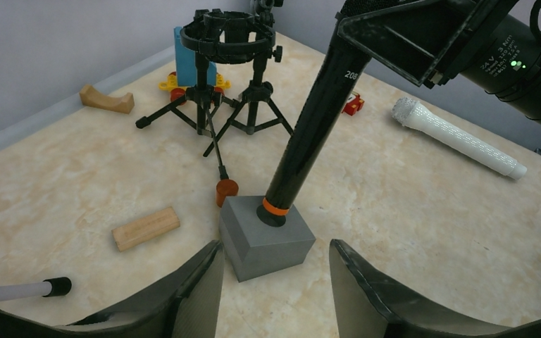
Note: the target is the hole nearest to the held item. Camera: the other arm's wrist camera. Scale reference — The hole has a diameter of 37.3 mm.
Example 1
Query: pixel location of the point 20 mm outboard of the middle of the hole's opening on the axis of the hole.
[277, 202]
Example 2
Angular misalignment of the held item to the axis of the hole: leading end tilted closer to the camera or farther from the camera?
Closer
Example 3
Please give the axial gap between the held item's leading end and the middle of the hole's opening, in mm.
12 mm
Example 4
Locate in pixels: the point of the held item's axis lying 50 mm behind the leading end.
[291, 172]
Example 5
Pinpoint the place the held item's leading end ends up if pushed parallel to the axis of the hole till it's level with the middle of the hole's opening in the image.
[271, 214]
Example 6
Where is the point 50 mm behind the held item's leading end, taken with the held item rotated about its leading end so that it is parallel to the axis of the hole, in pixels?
[292, 173]
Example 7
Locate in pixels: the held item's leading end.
[275, 206]
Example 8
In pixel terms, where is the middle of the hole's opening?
[271, 215]
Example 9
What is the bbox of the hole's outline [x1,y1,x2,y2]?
[256, 204, 285, 227]
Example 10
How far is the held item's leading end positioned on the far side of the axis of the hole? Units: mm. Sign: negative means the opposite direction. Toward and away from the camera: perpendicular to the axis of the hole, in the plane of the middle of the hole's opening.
2
